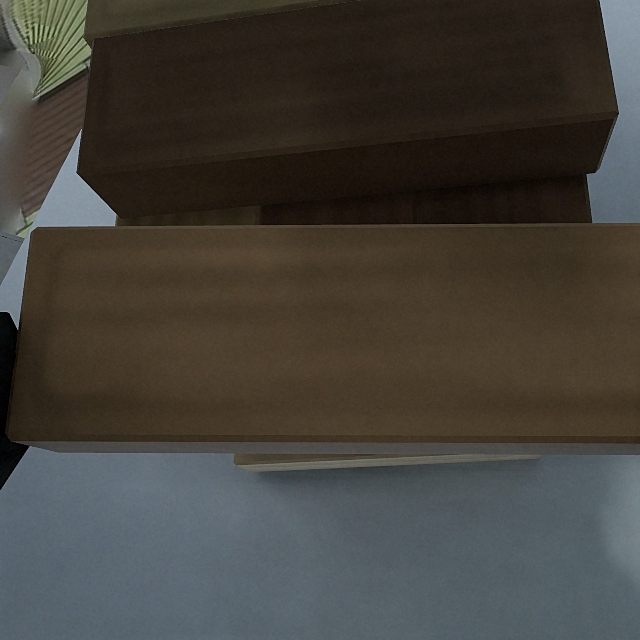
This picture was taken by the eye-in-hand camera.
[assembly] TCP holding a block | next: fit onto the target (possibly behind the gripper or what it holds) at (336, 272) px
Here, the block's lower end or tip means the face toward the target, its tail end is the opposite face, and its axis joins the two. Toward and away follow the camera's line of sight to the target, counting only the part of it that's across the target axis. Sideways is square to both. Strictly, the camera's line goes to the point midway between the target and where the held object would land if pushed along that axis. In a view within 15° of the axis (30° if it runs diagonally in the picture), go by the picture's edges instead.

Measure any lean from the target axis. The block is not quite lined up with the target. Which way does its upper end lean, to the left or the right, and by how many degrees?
To the right, 7°
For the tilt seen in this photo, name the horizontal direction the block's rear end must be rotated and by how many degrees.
Left, 7°
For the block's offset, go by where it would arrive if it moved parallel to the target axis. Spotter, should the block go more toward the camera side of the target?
No
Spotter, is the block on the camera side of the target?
Yes
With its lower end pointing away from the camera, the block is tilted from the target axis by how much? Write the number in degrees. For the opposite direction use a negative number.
6
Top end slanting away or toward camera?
toward
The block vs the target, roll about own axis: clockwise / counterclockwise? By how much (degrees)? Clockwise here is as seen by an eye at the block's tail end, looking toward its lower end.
clockwise, 1°
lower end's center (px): (352, 357)
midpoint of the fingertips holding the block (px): (353, 370)
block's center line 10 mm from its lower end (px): (353, 335)
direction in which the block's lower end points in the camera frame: [0.03, 0.27, 0.96]
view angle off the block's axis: 13°
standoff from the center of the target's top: 7.9 mm
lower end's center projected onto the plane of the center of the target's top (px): (360, 374)
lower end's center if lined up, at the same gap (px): (325, 247)
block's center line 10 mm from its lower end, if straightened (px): (338, 330)
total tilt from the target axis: 9°
